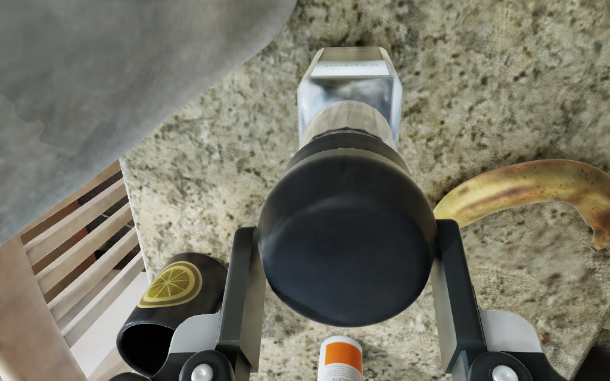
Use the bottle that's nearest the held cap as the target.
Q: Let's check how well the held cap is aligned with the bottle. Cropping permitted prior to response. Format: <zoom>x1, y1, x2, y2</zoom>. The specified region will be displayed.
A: <zoom>260, 70, 510, 320</zoom>
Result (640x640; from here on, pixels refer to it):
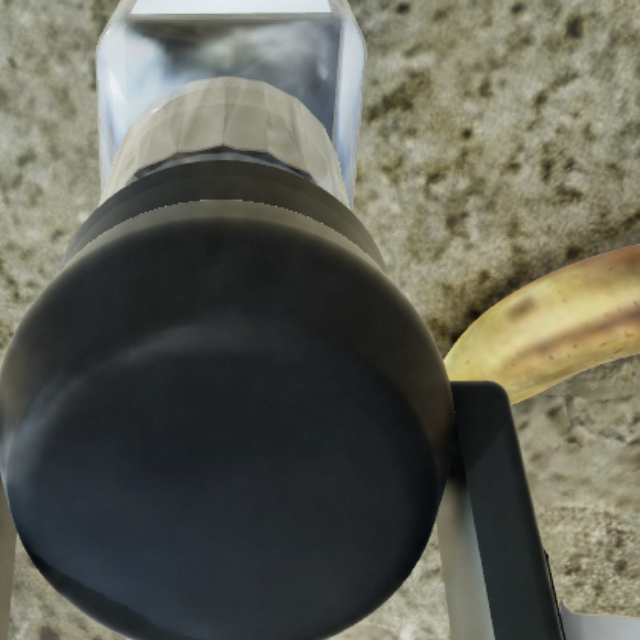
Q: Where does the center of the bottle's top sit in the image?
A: x=219, y=280
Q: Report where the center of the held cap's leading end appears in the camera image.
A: x=219, y=320
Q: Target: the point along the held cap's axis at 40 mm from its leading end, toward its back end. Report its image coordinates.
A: x=217, y=499
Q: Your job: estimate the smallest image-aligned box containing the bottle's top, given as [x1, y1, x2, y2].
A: [86, 153, 356, 393]
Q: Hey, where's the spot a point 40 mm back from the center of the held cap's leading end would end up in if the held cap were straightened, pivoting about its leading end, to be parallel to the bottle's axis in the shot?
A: x=210, y=505
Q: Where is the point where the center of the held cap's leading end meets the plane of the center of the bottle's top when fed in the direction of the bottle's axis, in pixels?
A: x=222, y=264
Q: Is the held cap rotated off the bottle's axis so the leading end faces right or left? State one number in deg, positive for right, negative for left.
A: -1
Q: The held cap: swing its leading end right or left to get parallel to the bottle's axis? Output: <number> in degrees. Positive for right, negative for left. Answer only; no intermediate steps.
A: +1
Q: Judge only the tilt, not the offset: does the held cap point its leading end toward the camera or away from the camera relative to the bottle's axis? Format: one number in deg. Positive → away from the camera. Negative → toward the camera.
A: +1
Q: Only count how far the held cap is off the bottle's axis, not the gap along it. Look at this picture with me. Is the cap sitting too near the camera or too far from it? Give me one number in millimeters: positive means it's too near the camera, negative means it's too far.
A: +2.9 mm
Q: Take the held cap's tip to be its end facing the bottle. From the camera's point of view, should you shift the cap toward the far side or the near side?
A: The far side
